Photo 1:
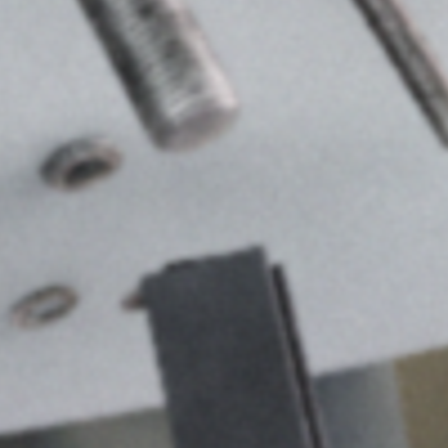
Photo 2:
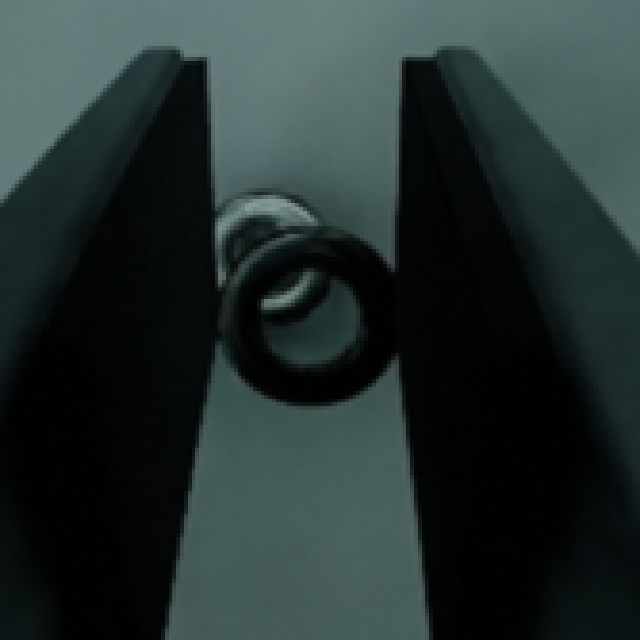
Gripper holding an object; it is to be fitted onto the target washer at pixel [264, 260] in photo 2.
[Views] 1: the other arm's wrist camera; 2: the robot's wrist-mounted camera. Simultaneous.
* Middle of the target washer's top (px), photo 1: [86, 171]
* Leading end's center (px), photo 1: [156, 287]
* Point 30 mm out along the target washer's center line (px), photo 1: [134, 267]
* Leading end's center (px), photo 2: [310, 315]
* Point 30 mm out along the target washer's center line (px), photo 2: [199, 315]
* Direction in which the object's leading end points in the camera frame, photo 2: [-0.01, -0.25, 0.97]
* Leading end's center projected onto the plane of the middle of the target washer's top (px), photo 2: [354, 256]
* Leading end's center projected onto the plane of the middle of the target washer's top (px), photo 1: [105, 186]
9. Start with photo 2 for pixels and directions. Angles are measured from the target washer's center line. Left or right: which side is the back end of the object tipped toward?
Right
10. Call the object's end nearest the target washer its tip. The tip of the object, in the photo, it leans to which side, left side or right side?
left
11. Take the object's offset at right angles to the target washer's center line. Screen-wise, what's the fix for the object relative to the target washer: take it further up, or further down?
Take it further down on the screen.
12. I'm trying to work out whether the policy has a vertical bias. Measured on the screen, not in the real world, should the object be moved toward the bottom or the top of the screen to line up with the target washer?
Bottom
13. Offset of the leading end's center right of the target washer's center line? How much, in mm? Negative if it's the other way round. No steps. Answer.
13
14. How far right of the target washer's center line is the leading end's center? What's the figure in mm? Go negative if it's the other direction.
13
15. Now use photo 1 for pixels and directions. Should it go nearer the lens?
Yes
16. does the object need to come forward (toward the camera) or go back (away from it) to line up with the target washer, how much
forward, 13 mm
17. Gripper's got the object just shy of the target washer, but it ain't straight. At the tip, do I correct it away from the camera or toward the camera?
Away
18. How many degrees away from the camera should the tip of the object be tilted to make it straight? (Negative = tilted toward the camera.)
10°
